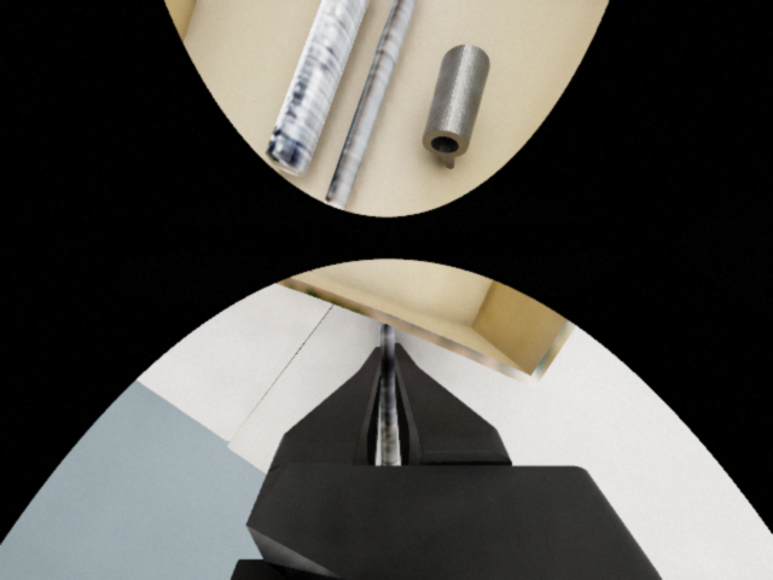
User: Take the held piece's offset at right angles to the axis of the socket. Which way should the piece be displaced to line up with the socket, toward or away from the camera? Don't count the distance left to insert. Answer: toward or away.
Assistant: toward
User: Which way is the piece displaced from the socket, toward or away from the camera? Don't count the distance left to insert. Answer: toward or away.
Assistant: away
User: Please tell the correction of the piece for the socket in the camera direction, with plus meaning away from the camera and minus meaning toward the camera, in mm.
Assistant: -6.8 mm
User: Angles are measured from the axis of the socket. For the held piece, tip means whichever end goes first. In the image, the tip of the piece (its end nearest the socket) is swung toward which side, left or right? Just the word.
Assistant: left
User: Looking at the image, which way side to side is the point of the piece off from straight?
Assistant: Left
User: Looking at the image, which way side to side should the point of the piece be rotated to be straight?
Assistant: Right
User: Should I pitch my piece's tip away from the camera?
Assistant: No.
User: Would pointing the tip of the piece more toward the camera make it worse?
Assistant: No
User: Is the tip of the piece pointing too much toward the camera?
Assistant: No
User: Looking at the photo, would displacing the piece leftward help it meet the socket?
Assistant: No
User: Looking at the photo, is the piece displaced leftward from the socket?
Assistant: Yes
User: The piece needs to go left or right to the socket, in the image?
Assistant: Right
